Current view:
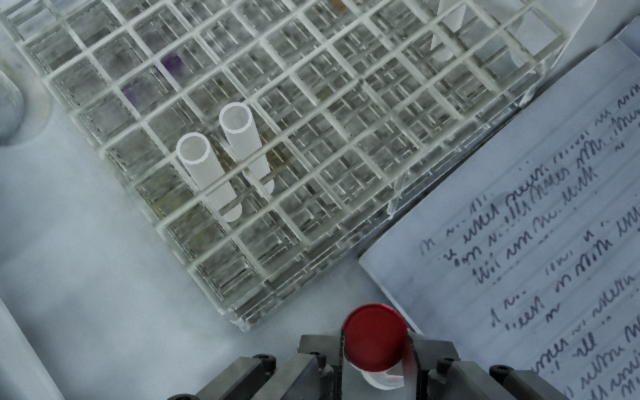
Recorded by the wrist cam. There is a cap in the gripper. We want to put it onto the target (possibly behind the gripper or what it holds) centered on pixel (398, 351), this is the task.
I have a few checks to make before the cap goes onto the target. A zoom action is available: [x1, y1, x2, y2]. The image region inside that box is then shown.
[280, 230, 450, 400]
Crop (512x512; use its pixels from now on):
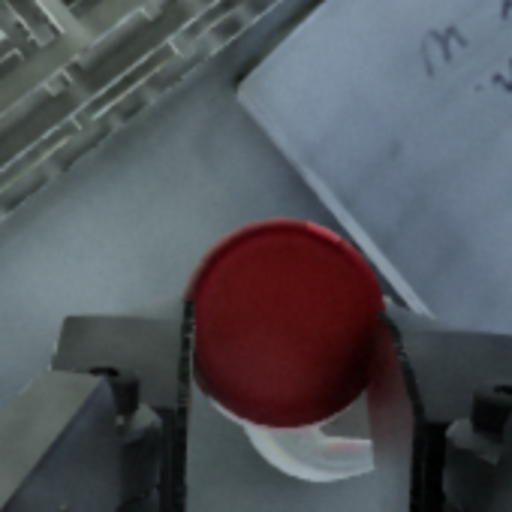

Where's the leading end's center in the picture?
(280,332)

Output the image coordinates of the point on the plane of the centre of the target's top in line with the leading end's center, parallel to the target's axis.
(277,336)

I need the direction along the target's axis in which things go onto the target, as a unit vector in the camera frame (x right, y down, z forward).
[0.01, 0.30, 0.95]

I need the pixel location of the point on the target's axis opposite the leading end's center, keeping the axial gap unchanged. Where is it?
(361,361)

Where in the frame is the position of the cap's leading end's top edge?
(277,233)

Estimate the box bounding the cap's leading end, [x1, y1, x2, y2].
[181, 233, 378, 434]

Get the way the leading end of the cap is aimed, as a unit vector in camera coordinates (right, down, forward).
[0.05, 0.30, 0.95]

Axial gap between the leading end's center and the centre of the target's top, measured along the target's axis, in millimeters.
Unclear when looking along the axis: roughly 0 to 23 mm. A side view would settle it.

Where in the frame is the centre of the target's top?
(357,365)

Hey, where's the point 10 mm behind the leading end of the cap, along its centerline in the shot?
(282,323)

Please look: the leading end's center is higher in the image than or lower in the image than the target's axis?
higher

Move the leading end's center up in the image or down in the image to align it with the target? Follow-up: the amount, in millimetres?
down, 3.3 mm

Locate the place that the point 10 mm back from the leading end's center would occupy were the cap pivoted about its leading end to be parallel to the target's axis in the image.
(286,323)
